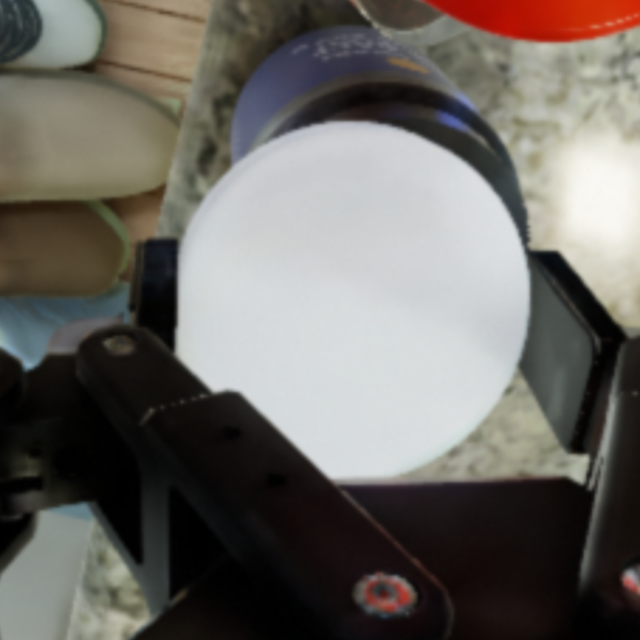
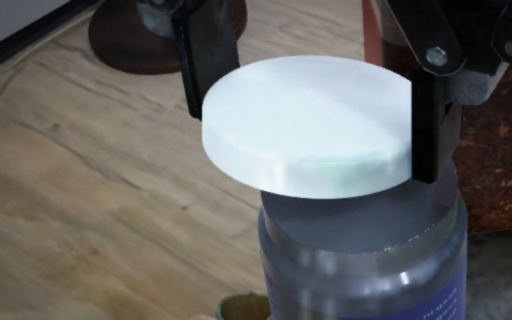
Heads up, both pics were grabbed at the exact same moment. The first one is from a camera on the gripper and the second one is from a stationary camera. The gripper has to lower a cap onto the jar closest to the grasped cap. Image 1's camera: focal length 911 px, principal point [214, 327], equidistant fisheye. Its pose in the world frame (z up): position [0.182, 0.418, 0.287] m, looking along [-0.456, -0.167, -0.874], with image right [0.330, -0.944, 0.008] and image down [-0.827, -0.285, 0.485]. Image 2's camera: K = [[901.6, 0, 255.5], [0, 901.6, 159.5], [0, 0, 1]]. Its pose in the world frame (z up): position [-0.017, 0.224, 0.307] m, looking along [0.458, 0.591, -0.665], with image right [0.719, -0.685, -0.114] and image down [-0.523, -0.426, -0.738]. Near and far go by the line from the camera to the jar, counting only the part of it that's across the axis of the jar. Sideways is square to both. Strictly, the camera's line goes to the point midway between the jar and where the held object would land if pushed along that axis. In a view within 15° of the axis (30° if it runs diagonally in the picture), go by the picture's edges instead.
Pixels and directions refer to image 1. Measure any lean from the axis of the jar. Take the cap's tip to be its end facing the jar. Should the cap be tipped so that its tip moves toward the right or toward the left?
Its tip should move toward the right.
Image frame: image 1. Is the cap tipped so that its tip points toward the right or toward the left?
Its tip points toward the left.
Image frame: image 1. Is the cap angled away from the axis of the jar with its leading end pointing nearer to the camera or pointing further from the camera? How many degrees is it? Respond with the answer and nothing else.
Further, 12 deg
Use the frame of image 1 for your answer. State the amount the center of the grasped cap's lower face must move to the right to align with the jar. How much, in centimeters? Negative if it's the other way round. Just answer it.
1.14
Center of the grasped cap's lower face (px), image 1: [348, 299]
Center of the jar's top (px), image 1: [395, 258]
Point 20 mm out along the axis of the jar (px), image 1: [415, 304]
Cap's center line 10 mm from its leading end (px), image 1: [357, 313]
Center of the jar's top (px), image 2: [357, 179]
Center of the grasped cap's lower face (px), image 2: [315, 137]
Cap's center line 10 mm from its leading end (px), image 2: [317, 106]
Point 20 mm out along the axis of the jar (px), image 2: [354, 127]
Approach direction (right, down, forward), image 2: [0.11, 0.74, 0.66]
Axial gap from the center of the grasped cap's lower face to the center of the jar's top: 1.44 cm
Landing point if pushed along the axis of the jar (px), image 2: [319, 173]
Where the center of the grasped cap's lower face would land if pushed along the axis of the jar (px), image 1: [338, 266]
